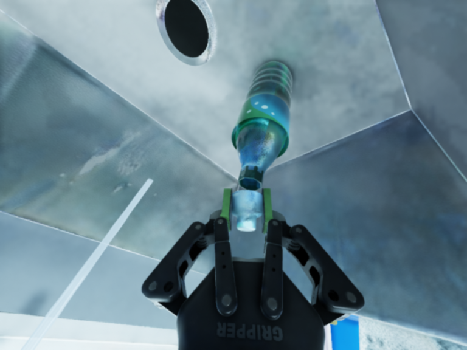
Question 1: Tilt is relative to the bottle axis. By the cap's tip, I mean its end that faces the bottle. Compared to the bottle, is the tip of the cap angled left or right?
Left.
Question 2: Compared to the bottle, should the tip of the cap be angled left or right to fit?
Right.
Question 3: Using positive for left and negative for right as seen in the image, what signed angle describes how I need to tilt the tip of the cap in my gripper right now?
-10°
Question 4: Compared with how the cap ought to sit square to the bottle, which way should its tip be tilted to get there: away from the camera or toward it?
Away from the camera
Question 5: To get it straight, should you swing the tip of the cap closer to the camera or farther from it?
farther
